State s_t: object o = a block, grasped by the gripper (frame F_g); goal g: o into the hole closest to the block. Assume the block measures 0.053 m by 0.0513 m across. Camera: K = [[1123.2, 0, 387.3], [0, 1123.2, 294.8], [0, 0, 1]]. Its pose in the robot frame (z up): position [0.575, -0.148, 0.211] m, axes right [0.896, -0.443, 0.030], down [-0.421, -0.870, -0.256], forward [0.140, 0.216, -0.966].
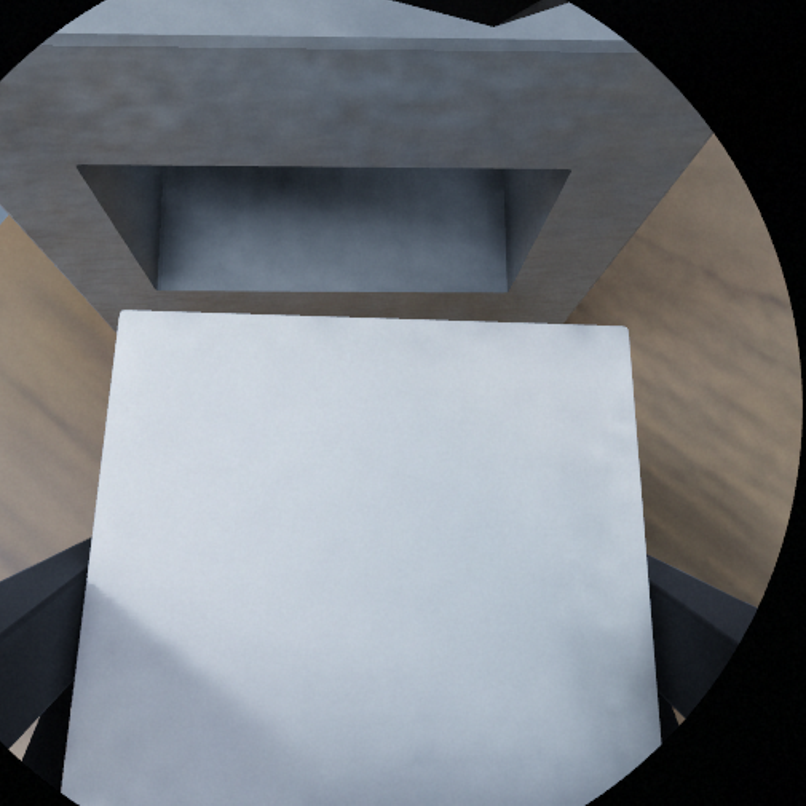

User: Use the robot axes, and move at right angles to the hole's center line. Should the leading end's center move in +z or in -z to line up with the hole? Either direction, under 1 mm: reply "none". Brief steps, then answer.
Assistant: Move right ≈ -5.2 mm, along [0.90, -0.44, -0.01]
Move away from the camera ≈ 9.1 mm, along [0.00, 0.00, -1.00]
z: -5.2 × -0.01 + 9.1 × -1.0 = -9.0 mm
Answer: -z
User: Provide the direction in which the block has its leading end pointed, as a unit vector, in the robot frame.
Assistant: [0.45, 0.88, -0.16]
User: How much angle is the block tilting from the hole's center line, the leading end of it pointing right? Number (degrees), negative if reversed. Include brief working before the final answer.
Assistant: Leading end at (368, 394)
30 mm back along its center line: (362, 644)
If it were straight, that would be at (367, 646)
The difference has a component of 5.8 px left
At about 8.65 px/mm, that's 5.8 / 8.65 = 0.7 mm
Its rear end leans asin(0.7 / 30) = 1° that way, so its leading end points right
Answer: 1
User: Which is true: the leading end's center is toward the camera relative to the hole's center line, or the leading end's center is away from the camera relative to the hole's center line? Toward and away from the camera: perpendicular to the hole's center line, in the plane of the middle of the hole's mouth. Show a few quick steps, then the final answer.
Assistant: Leading end at (368, 394), hole at (329, 240)
Gap along the axis ≈ 23.0 mm
Pushed straight in, it lands at (368, 219)
Its miss has a component of 21.3 px toward the camera
Scale that way ≈ 2.34 px/mm
Offset = 21.3 / 2.34 = 9.1 mm
Answer: toward
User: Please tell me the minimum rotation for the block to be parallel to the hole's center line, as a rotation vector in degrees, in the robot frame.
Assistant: [8, -4, 1]
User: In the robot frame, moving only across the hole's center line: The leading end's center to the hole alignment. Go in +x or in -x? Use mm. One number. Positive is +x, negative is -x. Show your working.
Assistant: Move right ≈ -5.2 mm, along [0.90, -0.44, -0.01]
Move away from the camera ≈ 9.1 mm, along [0.00, 0.00, -1.00]
x: -5.2 × 0.9 + 9.1 × 0.0 = -4.7 mm
Answer: -4.7
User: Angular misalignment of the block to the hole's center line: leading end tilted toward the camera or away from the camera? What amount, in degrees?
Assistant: away, 9 degrees
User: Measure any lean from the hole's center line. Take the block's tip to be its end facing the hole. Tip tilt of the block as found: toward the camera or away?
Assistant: As found, the tip is tilted 9° away from the camera.
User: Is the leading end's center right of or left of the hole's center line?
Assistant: right
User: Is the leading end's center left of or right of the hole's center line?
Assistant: right
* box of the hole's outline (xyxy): [74, 164, 572, 292]
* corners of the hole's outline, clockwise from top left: (74, 164), (572, 169), (508, 292), (156, 290)
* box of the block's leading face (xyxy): [119, 304, 629, 457]
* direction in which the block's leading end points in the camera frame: [0.01, -0.91, 0.41]
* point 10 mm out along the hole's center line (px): (328, 310)
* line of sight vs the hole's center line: 72 degrees
